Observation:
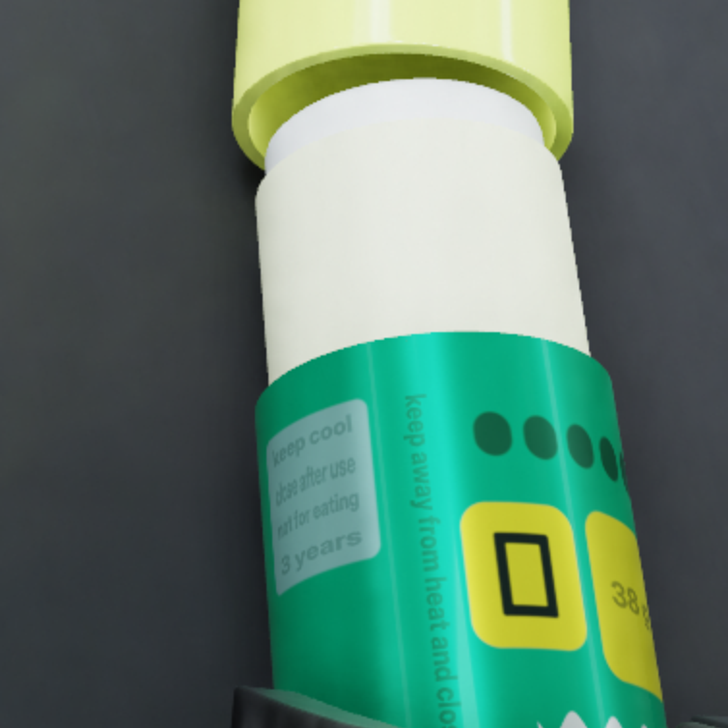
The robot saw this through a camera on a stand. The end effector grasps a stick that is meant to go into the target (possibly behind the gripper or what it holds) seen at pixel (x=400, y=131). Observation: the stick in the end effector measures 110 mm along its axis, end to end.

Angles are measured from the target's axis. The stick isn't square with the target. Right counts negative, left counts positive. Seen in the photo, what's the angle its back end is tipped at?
-6.3°
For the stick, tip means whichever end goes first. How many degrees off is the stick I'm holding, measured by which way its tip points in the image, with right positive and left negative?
-6.3°
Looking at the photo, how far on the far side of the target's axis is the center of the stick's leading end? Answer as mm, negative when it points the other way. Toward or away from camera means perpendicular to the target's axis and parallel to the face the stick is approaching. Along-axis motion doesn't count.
-1
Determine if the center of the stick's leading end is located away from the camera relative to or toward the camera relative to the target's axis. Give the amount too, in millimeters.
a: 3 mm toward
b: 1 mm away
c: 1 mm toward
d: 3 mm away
c
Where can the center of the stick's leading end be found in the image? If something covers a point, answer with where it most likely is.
(402, 145)
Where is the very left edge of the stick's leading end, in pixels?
(264, 156)
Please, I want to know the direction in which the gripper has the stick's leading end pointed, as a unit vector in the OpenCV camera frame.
[-0.02, -0.85, 0.53]
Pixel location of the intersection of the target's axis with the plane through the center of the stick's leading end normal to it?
(400, 150)
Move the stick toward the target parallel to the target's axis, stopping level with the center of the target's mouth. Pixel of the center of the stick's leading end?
(402, 126)
